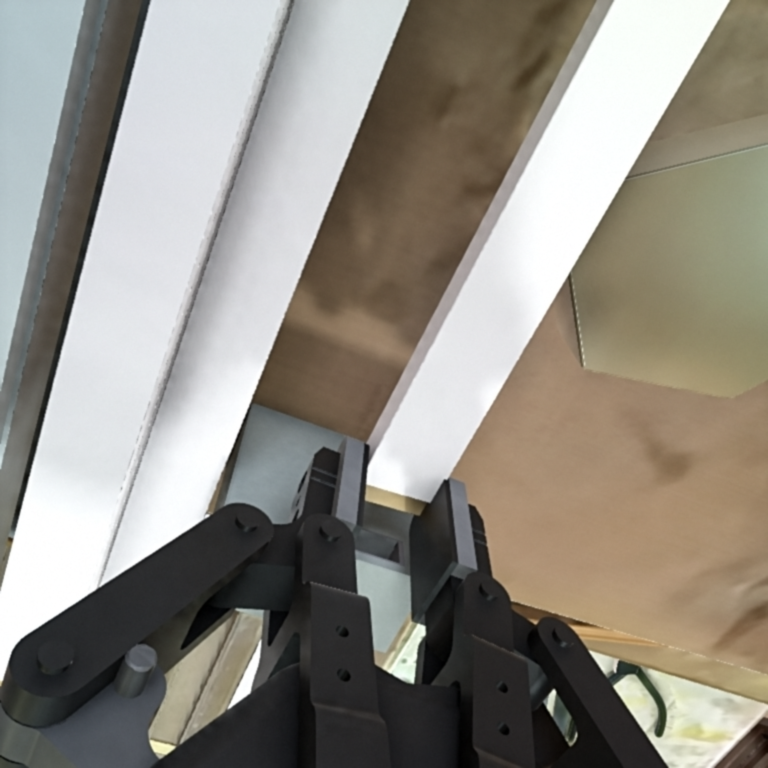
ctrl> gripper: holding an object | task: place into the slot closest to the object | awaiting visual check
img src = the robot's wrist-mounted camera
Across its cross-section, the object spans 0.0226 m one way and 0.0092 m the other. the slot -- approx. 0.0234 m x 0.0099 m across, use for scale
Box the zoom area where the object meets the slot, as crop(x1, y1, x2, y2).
crop(260, 300, 640, 680)
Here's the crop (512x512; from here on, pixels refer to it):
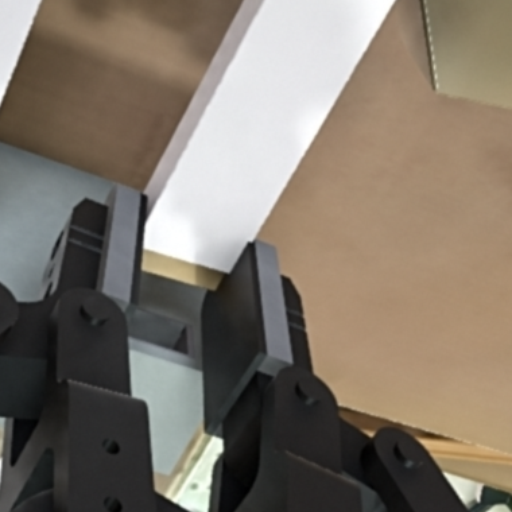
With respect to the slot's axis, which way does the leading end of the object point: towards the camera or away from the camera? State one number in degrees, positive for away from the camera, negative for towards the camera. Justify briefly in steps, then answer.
If it were straight, the object would be seen about 57° from end-on
It's seen about 59° from end-on
Its back end leans 59 - 57 = 2° away from the camera, so its leading end points towards the camera
=> -2
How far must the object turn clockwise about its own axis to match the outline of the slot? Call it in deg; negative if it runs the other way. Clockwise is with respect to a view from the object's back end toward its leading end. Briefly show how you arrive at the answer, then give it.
Across its leading end, its midline runs from (118, 257) to (215, 285)
Matched to the slot, that would run from (118, 253) to (216, 288)
So it's rolled about 6° counterclockwise
=> 6
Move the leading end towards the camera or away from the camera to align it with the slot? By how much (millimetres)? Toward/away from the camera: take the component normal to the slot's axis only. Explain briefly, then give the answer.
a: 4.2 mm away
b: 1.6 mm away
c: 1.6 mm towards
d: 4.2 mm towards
Leading end at (167, 271), slot at (138, 324)
Gap along the axis ≈ 16.5 mm
Pushed straight in, it lands at (137, 328)
Its miss has a component of 4.4 px towards the camera
Scale that way ≈ 2.78 px/mm
Offset = 4.4 / 2.78 = 1.6 mm
=> b
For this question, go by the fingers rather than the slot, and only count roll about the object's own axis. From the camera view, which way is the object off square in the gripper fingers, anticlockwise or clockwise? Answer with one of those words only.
anticlockwise
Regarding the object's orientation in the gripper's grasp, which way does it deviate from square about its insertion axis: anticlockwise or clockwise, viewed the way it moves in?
Anticlockwise
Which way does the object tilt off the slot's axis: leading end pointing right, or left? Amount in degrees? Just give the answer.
left, 1°
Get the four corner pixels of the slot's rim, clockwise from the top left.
(89, 293), (186, 325), (188, 355), (87, 323)
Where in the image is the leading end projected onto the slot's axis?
(168, 267)
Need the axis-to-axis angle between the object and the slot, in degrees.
2°
